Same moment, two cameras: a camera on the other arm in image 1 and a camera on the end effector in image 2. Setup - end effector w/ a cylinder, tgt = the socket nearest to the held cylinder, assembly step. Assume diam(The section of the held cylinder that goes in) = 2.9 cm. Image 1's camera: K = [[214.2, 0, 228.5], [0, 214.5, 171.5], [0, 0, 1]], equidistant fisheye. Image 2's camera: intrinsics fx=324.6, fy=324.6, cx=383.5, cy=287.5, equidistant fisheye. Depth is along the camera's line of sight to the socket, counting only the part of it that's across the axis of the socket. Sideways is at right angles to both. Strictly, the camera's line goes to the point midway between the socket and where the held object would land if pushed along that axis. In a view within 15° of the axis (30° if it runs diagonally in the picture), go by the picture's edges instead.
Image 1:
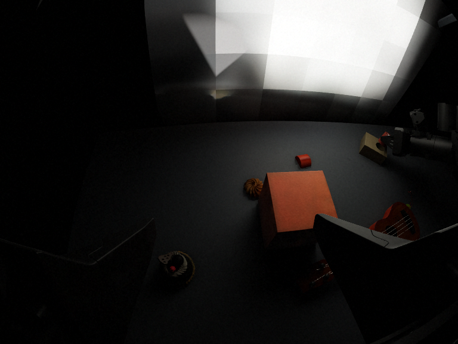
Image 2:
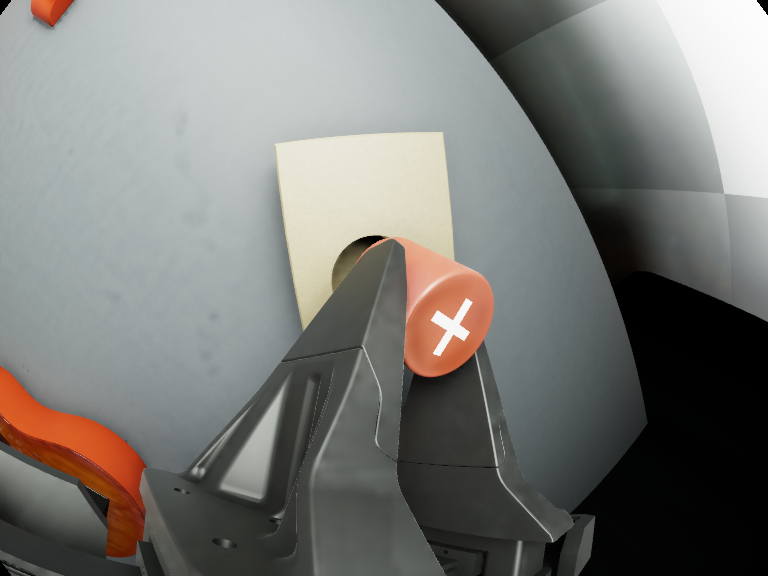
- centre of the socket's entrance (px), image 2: (375, 280)
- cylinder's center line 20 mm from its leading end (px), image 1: (386, 138)
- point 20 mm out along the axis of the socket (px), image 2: (394, 294)
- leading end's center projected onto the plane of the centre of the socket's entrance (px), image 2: (380, 274)
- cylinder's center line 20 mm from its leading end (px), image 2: (426, 306)
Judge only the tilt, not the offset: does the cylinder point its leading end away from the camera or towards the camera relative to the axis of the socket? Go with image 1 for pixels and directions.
towards
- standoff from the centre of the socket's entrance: 10.6 mm
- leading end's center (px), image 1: (381, 143)
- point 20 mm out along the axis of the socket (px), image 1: (384, 141)
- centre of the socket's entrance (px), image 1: (380, 146)
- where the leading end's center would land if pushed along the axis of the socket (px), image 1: (379, 146)
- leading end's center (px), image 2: (389, 281)
